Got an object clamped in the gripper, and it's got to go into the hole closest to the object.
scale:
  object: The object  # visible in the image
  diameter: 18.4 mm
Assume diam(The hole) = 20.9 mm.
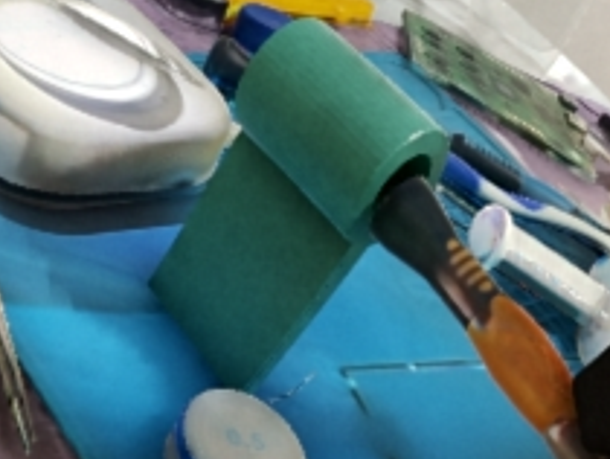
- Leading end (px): [392, 201]
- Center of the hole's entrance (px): [401, 190]
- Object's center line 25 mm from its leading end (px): [462, 283]
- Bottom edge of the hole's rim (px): [371, 224]
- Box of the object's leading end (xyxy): [366, 173, 416, 228]

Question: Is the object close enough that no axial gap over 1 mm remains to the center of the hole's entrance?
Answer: Yes
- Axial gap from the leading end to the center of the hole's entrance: 0.7 mm
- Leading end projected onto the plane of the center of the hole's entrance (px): [390, 199]

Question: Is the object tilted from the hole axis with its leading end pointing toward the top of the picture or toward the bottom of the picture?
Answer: Up

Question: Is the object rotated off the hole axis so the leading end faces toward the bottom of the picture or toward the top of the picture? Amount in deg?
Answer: 2 deg up

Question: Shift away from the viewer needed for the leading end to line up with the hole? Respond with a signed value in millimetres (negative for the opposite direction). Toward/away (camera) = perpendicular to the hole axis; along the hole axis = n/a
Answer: 1.8
